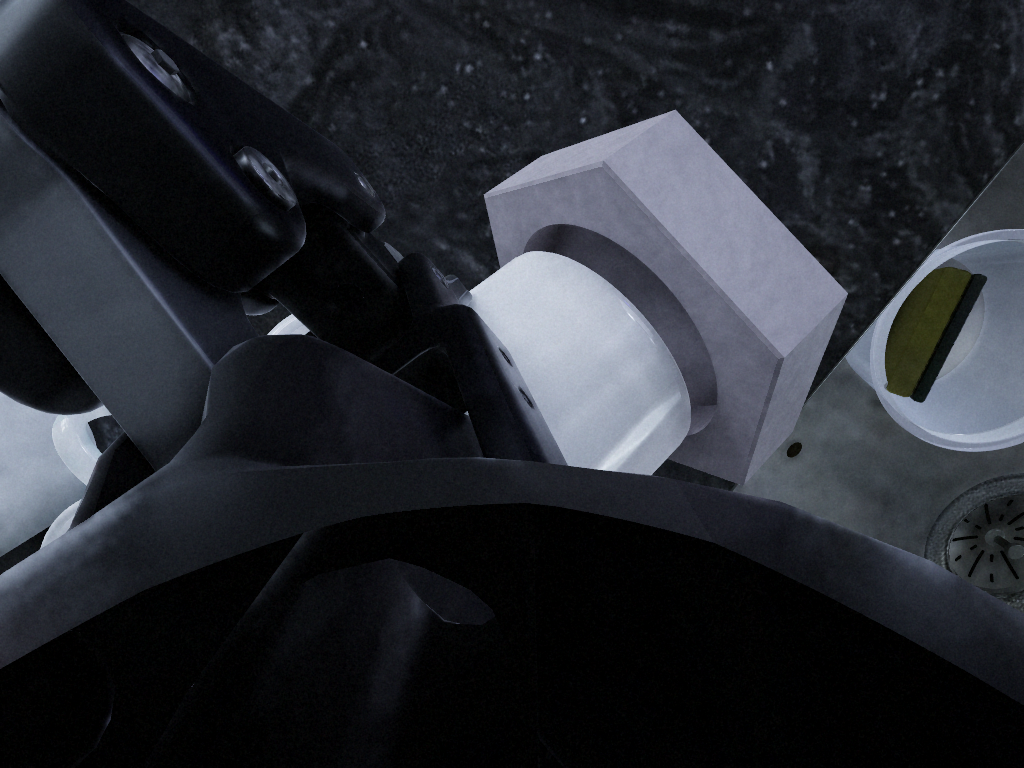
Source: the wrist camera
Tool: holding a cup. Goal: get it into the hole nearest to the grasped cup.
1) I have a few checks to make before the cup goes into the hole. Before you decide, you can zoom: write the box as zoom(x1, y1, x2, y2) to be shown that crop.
zoom(450, 190, 810, 550)
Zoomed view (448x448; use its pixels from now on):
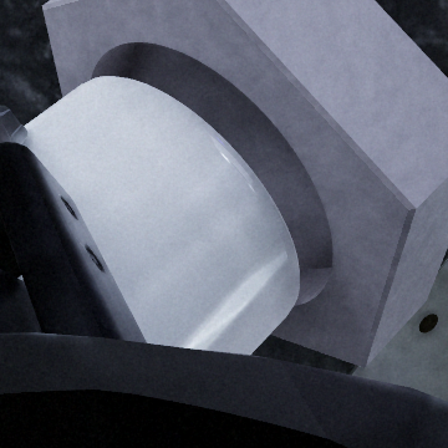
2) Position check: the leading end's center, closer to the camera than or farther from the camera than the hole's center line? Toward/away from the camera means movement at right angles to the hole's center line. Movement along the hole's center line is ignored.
Farther
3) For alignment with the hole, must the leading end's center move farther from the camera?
No
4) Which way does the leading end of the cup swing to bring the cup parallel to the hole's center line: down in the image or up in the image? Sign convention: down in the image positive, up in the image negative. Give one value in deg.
1
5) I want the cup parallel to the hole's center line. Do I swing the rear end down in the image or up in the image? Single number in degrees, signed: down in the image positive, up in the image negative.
-1
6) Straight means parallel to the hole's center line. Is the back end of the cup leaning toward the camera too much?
No
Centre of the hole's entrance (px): [197, 183]
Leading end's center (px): [182, 199]
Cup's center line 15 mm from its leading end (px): [133, 242]
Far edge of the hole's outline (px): [148, 225]
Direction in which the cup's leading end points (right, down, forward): [0.73, -0.62, 0.28]
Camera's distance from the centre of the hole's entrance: 16.3 cm
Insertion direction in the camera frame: [0.73, -0.60, 0.32]
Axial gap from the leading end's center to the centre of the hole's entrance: 4.5 mm
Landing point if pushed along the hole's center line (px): [195, 187]
